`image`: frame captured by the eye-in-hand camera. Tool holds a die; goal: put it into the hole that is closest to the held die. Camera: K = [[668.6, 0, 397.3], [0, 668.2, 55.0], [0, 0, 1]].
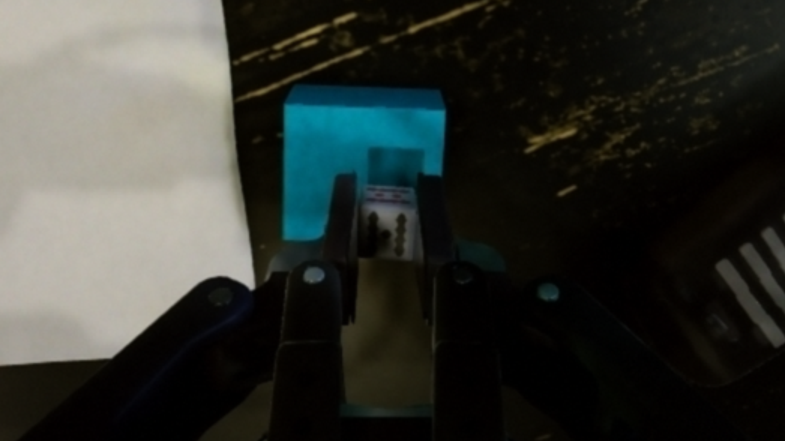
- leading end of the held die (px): (386, 210)
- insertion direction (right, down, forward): [-0.02, -0.20, 0.98]
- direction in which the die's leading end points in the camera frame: [-0.01, -0.20, 0.98]
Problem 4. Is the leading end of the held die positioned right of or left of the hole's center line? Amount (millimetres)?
left, 2.9 mm
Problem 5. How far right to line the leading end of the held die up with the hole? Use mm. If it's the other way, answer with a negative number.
2.9
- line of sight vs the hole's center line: 22 degrees
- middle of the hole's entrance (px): (395, 174)
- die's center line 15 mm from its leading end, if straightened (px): (386, 233)
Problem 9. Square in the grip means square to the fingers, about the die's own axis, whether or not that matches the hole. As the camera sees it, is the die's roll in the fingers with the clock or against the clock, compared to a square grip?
with the clock
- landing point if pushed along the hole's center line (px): (386, 193)
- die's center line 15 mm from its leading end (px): (385, 233)
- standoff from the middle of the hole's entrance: 12.1 mm
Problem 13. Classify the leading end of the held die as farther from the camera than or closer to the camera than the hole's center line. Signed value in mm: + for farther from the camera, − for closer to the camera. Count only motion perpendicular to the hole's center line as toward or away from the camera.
6.2
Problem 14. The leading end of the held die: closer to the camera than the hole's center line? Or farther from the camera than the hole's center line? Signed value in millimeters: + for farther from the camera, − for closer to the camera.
6.2
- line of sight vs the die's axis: 24 degrees
